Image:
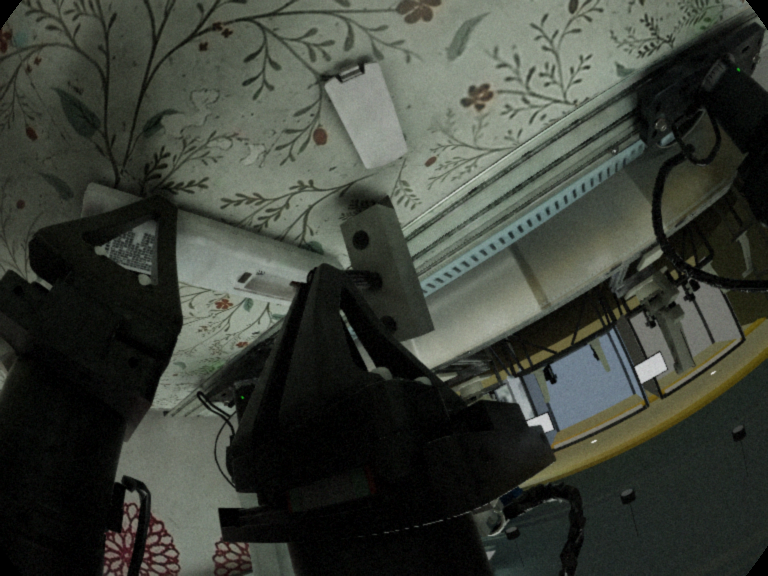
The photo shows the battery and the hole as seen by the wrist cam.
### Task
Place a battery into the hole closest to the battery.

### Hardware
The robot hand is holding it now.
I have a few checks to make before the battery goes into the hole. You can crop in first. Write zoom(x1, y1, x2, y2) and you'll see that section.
zoom(320, 230, 420, 330)
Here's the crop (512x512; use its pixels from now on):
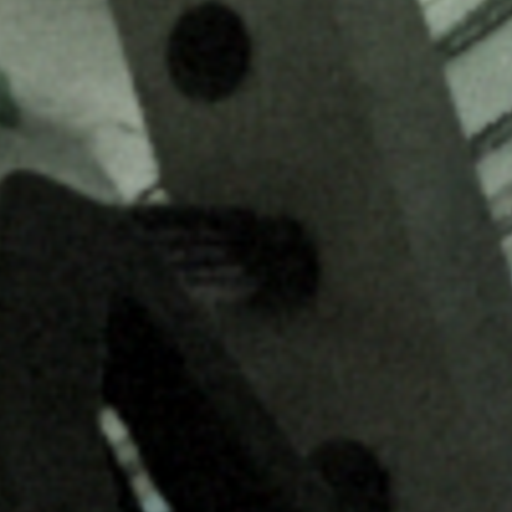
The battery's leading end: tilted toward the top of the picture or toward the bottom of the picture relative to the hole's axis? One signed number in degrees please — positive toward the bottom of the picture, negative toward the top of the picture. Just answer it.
0
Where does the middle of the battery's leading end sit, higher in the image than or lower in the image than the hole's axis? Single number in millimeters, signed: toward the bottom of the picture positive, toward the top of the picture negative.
-1.9
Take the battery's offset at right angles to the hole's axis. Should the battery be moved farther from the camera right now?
No
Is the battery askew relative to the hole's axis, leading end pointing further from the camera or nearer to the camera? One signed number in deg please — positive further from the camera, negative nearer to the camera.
+3
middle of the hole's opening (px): [274, 267]
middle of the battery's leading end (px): [234, 251]
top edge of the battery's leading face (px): [232, 203]
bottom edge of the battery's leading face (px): [236, 299]
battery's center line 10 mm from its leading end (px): [183, 252]
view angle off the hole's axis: 33°
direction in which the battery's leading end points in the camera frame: [0.47, -0.04, 0.88]
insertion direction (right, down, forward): [0.52, -0.05, 0.85]
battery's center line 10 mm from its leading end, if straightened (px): [179, 253]
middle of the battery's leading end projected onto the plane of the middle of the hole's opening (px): [248, 250]
